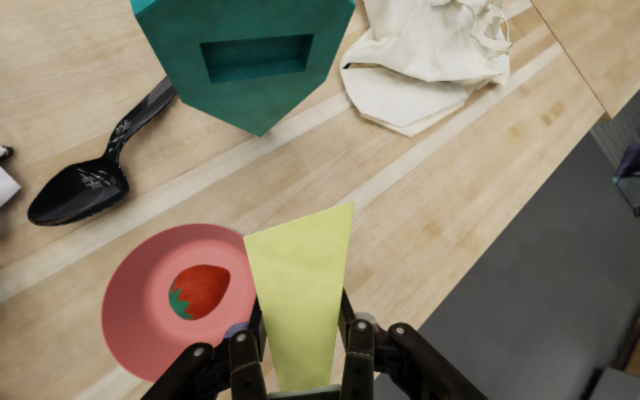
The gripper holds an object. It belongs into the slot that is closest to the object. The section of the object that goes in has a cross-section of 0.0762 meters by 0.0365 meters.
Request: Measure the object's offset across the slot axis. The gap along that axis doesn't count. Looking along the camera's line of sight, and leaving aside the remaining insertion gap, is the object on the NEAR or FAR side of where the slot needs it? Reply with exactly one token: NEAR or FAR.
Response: FAR
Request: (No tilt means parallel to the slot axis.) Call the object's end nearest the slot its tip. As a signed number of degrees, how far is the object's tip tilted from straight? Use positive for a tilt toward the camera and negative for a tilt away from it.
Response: -3°
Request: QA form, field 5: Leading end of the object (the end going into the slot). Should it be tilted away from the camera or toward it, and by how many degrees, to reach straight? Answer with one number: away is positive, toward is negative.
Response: -3°
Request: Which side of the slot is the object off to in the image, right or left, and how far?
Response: Left, 10.8 mm
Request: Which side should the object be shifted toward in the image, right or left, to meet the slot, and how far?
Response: Right, 10.8 mm
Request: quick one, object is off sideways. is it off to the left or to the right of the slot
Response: to the left
